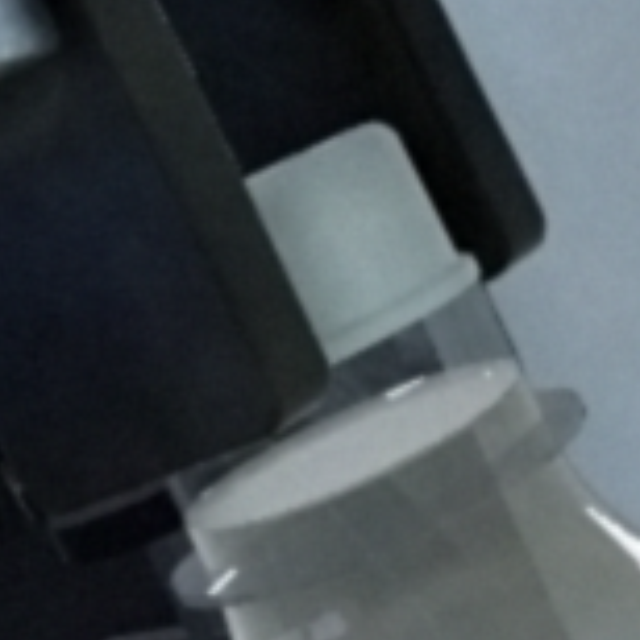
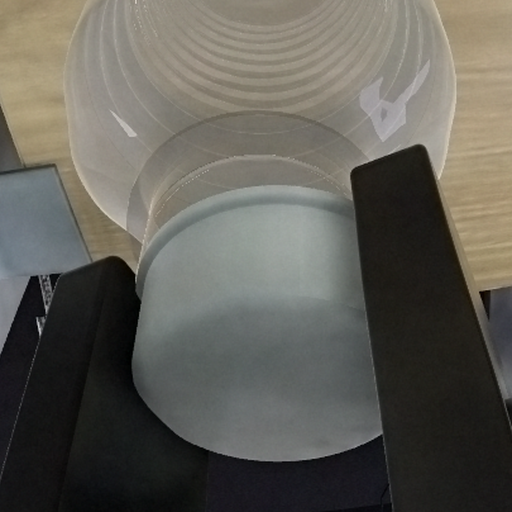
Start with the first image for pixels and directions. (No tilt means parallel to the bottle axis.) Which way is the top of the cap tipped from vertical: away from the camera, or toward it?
away
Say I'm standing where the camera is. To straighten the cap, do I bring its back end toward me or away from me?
Toward
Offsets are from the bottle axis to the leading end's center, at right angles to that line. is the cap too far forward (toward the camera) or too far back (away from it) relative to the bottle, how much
too far forward, 1 mm
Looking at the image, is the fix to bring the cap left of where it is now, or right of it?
The fix is to bring it right.
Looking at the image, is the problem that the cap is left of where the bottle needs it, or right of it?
It's left of it.
